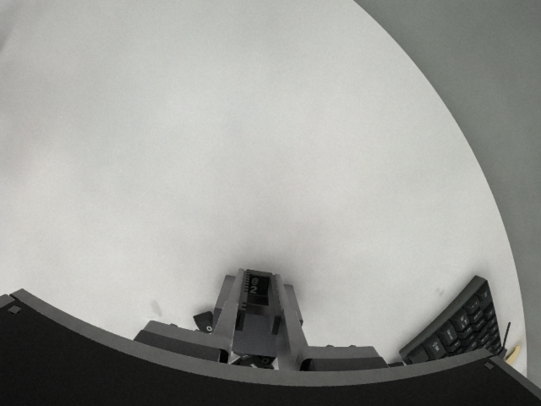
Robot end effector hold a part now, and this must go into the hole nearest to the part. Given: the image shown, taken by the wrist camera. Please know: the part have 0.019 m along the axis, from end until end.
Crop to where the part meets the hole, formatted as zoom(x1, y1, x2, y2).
zoom(200, 240, 300, 340)
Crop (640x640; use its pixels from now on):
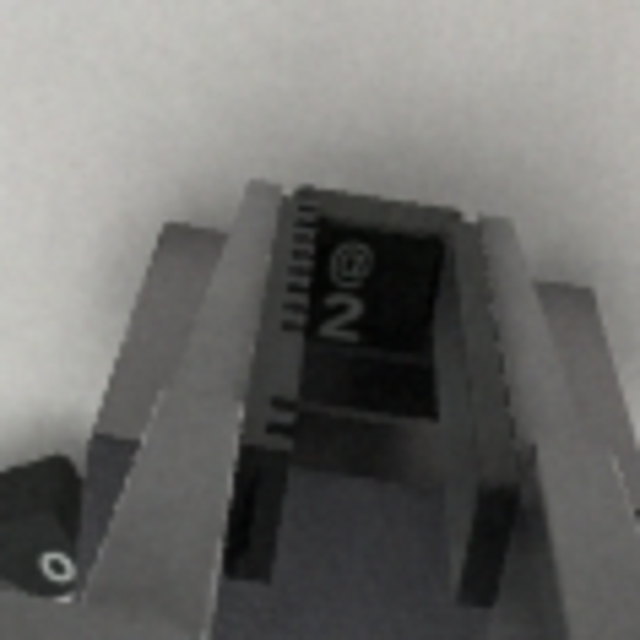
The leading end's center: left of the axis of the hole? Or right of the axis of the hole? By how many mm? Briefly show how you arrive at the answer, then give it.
Leading end at (353, 360), hole at (385, 375)
Gap along the axis ≈ 1.2 mm
Pushed straight in, it lands at (351, 369)
Its miss has a component of 34.4 px left
Scale that way ≈ 9.31 px/mm
Offset = 34.4 / 9.31 = 3.7 mm
Answer: left, 3.7 mm
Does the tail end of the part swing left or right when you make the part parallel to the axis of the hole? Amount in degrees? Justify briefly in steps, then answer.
Leading end at (353, 360)
10 mm back along its center line: (367, 276)
If it were straight, that would be at (368, 279)
The difference has a component of 0.9 px left
At about 9.5 px/mm, that's 0.9 / 9.5 = 0.1 mm
Its tail end leans asin(0.1 / 10) = 1° that way, so its leading end points right
Answer: right, 1°
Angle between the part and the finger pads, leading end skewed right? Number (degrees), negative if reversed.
0
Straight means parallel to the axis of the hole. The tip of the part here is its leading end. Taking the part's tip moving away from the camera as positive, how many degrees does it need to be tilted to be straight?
5°
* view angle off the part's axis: 67°
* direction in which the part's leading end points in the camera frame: [-0.17, 0.99, 0.02]
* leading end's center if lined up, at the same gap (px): (387, 366)
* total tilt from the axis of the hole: 5°
